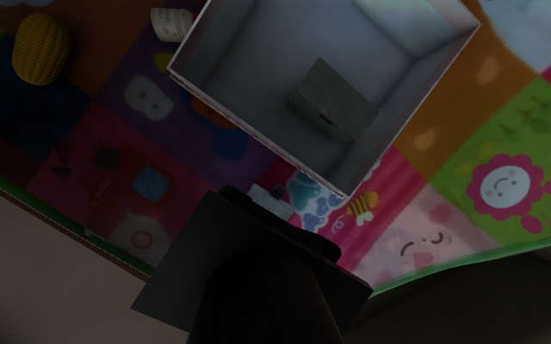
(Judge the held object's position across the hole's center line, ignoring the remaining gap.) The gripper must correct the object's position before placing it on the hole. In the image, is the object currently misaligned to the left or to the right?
To the right
